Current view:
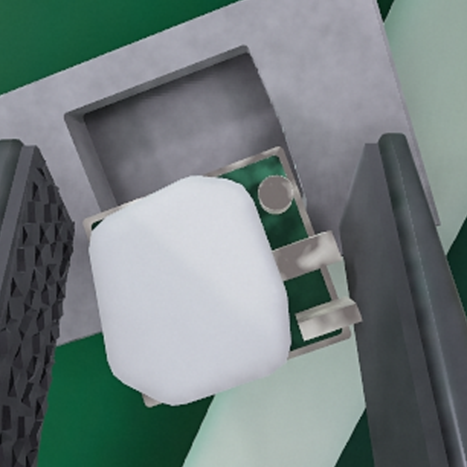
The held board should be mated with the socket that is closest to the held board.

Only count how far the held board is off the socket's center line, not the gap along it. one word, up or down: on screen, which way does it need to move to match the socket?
up
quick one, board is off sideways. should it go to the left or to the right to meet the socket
to the left
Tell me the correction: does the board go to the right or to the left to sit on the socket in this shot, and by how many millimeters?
To the left, 8.3 millimeters
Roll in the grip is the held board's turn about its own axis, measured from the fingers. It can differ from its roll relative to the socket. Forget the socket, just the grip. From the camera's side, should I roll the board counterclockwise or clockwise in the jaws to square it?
clockwise
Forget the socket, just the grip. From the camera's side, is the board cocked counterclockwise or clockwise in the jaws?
counterclockwise
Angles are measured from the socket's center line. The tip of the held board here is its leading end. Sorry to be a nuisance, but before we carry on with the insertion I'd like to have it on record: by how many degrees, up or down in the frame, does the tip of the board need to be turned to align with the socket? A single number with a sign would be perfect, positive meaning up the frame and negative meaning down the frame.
+13°
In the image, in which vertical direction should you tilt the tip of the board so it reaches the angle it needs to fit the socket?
Up
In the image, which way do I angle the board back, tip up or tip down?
Tip up
